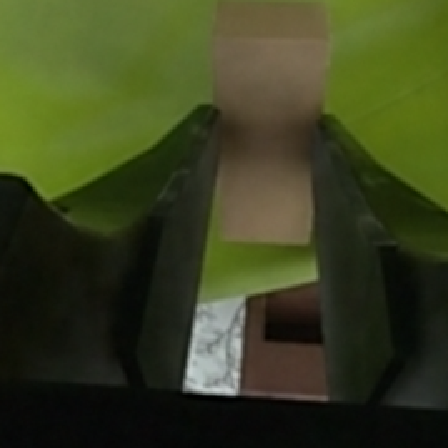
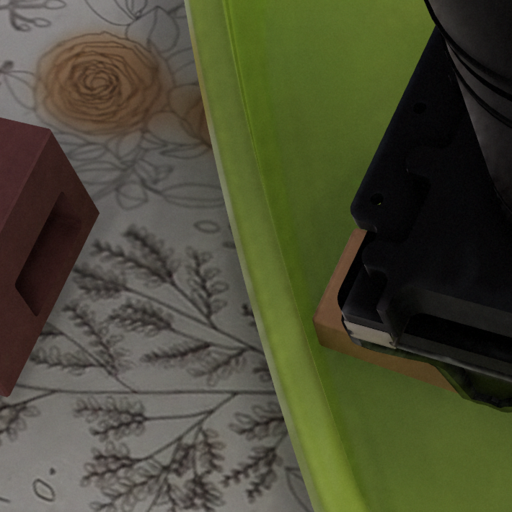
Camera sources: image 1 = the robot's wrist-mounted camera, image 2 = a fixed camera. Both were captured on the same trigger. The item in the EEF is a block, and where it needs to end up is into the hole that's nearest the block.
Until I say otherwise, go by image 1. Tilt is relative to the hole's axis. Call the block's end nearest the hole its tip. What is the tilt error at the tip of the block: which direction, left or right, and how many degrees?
Left, 1.9°

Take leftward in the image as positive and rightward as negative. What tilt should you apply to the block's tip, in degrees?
-1.9°

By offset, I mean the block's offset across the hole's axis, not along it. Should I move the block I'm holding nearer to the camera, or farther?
I should move it nearer.

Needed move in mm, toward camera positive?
2.0 mm

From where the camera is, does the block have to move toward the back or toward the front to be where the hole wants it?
front

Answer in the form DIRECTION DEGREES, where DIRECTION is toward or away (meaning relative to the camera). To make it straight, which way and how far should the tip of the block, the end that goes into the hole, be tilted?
away 6.6

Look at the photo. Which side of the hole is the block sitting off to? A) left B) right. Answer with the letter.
A
